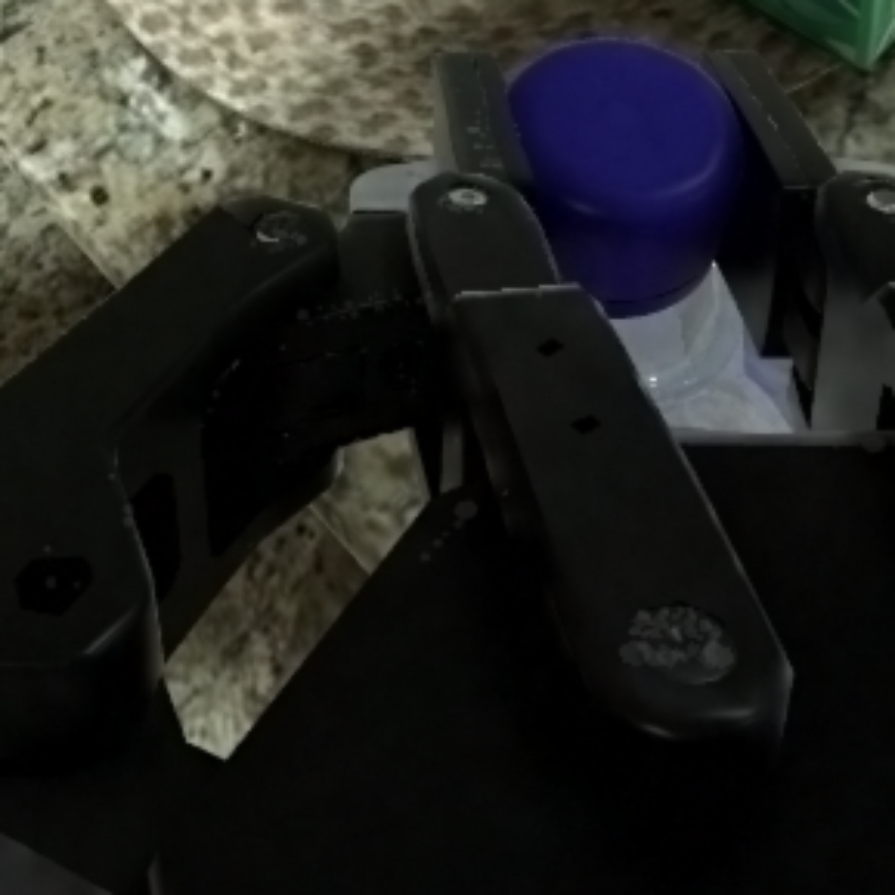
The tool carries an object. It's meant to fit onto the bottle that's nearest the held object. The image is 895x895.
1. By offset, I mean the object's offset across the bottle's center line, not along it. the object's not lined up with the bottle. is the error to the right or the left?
to the left
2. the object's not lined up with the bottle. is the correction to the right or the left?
to the right
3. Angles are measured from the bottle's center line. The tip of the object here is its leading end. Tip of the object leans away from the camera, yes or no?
No
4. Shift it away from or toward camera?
Away
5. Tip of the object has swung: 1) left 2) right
1
